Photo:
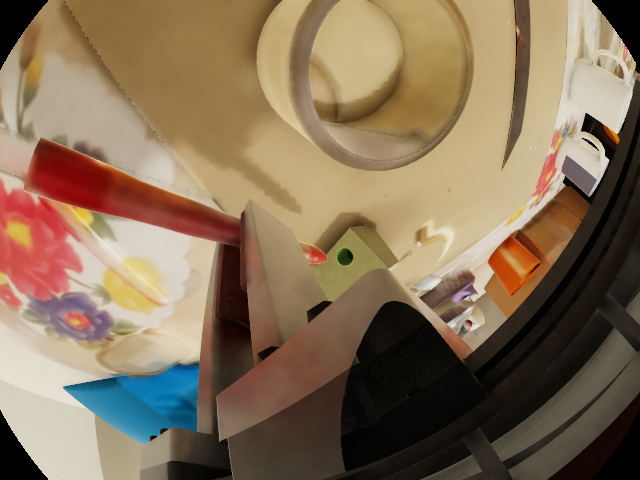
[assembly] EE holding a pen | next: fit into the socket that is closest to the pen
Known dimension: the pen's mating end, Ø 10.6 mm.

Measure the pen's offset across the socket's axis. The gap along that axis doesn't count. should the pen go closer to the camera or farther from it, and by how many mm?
farther from the camera, 2 mm
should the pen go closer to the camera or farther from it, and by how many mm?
farther from the camera, 2 mm
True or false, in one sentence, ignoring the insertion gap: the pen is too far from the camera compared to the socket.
False, it is not too far from the camera.
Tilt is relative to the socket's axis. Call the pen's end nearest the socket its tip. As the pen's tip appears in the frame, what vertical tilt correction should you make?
Tip tilted up
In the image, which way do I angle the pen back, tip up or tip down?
Tip up
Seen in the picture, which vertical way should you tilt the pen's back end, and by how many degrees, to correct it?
Down, 13.1°
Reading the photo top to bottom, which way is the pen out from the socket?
Toward the top
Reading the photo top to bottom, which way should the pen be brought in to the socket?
Toward the bottom
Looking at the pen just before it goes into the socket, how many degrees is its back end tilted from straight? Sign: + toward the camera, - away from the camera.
+8.7°
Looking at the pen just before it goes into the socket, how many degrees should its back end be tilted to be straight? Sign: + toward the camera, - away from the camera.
-8.7°
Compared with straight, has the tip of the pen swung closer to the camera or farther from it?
farther
